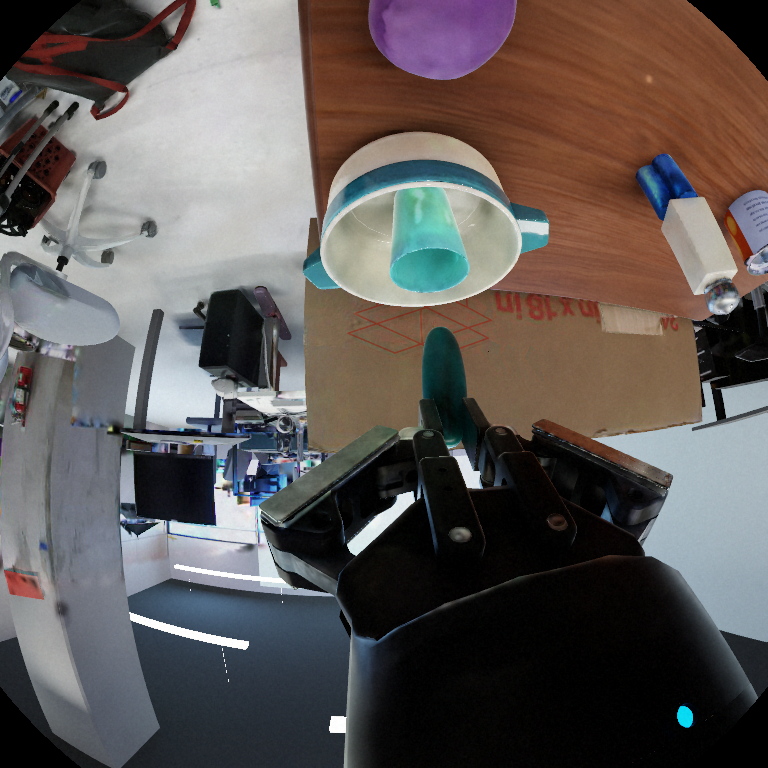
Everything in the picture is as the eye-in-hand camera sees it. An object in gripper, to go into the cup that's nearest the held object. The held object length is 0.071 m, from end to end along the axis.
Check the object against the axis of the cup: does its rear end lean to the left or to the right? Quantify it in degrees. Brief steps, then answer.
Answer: Leading end at [439, 329]
50 mm back along its center line: [445, 409]
If it were straight, that would be at [447, 413]
The difference has a component of 1.7 px to the left
At about 1.85 px/mm, that's 1.7 / 1.85 = 0.9 mm
Its rear end leans asin(0.9 / 50) = 1° that way, so its leading end points to the right
Answer: Left, 1 deg
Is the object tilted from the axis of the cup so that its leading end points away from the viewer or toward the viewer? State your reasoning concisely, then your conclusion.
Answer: If it were straight, the object would be seen about 66° from end-on
It's seen about 56° from end-on
Its rear end leans 66 - 56 = 10° toward the viewer, so its leading end points away from the viewer
Answer: Away
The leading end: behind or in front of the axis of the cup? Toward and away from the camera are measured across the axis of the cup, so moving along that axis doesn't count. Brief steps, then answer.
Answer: Leading end at [439, 329], cup at [429, 272]
Gap along the axis ≈ 33.5 mm
Pushed straight in, it lands at [434, 282]
Its miss has a component of 10.5 px away from the viewer
Scale that way ≈ 0.88 px/mm
Offset = 10.5 / 0.88 = 11.9 mm
Answer: Behind
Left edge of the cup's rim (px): [391, 276]
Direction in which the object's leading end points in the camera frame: [0.02, -0.91, 0.42]
